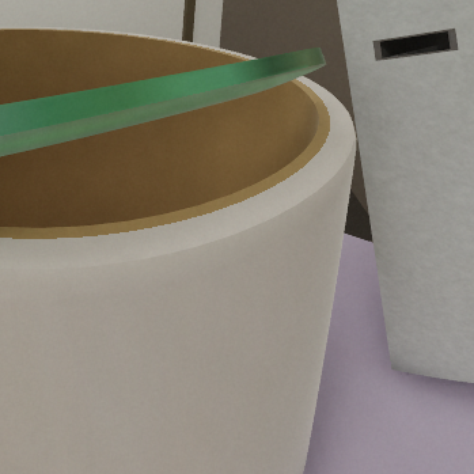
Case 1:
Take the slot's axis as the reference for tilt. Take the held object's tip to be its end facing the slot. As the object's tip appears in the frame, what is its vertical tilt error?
Tip tilted up
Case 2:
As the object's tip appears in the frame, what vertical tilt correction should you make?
Tip tilted down
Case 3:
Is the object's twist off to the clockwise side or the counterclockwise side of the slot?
counterclockwise
